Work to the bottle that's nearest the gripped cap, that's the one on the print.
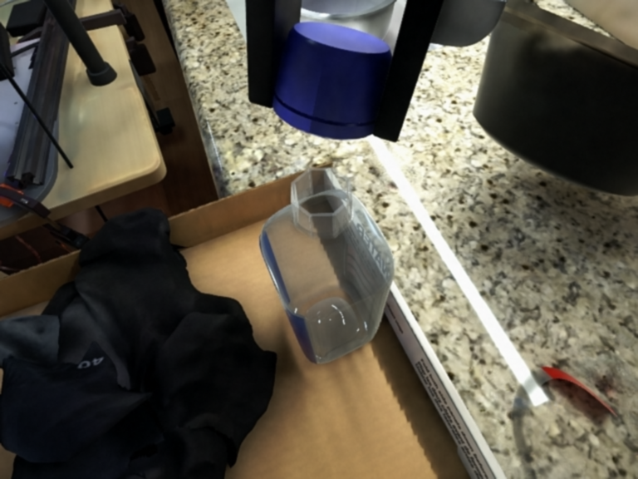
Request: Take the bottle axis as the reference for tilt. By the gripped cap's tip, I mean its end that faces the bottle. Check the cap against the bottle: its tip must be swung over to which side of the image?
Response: Right

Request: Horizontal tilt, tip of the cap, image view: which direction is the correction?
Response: Right

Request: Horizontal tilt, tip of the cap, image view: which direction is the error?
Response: Left

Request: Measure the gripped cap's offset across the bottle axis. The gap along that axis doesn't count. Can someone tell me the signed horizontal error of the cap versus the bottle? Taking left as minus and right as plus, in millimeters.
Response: +3 mm

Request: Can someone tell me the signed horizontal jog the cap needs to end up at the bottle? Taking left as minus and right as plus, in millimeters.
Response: -3 mm

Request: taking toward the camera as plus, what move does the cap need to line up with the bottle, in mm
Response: -5 mm

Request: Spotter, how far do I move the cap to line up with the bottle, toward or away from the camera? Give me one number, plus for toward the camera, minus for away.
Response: -5 mm

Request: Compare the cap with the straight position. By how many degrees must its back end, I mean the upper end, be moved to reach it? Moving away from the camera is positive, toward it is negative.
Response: -18°
